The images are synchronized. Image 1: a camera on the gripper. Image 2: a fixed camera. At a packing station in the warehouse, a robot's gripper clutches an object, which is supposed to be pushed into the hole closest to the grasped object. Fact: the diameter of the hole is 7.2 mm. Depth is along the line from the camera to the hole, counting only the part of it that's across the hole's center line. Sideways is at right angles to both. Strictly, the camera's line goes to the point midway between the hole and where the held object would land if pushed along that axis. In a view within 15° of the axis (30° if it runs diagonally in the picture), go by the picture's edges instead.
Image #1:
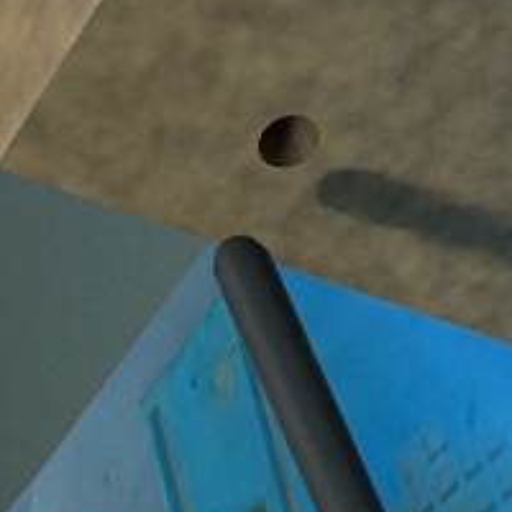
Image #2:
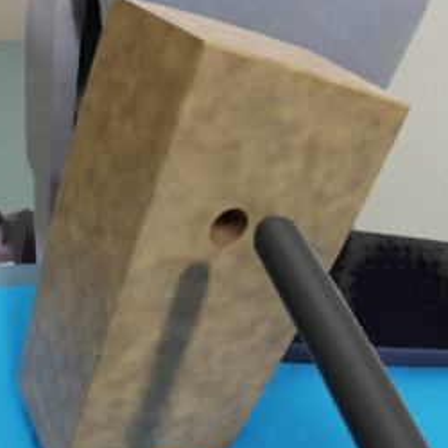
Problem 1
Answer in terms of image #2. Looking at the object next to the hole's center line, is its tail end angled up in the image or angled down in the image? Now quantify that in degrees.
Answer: 12° down
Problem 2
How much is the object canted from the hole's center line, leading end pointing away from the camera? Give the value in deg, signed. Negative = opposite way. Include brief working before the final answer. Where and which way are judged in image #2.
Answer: If it were straight, the object would be seen about 50° from end-on
It's seen about 48° from end-on
Its tail end leans 50 - 48 = 2° toward the camera, so its leading end points away from the camera
Answer: 2
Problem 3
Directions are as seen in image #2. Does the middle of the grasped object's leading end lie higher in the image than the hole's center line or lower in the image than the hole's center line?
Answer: higher
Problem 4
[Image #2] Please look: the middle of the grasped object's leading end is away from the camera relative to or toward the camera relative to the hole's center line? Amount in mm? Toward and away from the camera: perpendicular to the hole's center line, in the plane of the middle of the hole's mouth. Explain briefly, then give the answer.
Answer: Image #2: leading end at [267, 223], hole at [229, 227]
Image #1: leading end at [232, 241], hole at [289, 141]
Let g be the gap along the axis, d the offset away from image #2's camera, and s the offset downward in image #2
s ≈ -4.4 mm
In image #2 it looks 3.1 mm out along the axis: 0.74 g + 0.67 d + 0.02 s = 3.1
In image #1 it looks -10.1 mm across the axis (right is positive): 1.0 d + 0.02 s = -10.1
Solving: g = 13.4 mm, d = -10.0 mm
Answer: 10.0 mm toward
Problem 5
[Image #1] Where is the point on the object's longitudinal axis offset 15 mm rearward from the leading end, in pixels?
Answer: [284, 361]
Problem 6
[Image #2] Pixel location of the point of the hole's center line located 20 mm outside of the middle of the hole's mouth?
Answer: [302, 305]
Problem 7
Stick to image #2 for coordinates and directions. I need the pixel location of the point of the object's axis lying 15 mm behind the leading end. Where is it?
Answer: [317, 308]
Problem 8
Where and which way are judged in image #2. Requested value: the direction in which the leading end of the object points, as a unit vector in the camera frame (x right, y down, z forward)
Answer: [-0.27, -0.70, 0.66]
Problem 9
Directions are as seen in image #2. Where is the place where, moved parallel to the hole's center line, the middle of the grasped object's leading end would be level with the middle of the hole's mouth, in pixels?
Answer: [216, 175]
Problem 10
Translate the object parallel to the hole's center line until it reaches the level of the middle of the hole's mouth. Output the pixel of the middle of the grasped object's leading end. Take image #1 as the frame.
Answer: [192, 157]
